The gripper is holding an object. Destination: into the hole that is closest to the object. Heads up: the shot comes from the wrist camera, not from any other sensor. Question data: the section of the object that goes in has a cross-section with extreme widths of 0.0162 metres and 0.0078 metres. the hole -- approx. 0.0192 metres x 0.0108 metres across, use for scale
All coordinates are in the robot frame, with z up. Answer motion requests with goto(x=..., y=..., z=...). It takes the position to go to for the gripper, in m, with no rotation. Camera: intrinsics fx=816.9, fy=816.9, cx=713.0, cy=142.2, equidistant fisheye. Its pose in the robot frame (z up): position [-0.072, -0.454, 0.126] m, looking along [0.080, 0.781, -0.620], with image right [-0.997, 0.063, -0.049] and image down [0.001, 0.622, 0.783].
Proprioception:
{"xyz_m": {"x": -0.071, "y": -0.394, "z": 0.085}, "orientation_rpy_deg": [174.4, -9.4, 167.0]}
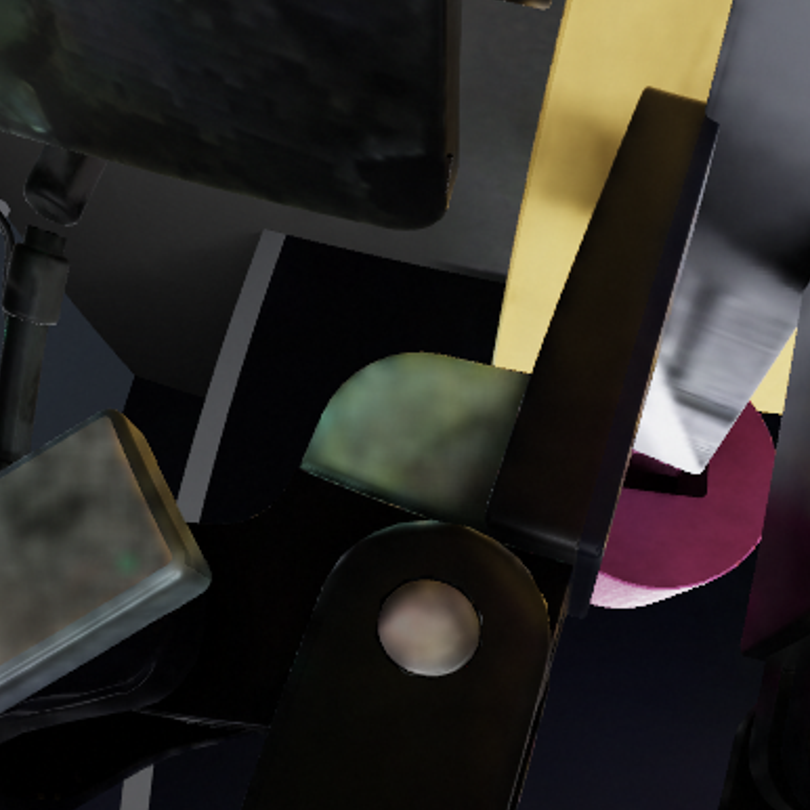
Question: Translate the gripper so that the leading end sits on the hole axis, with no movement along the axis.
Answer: goto(x=-0.070, y=-0.394, z=0.089)
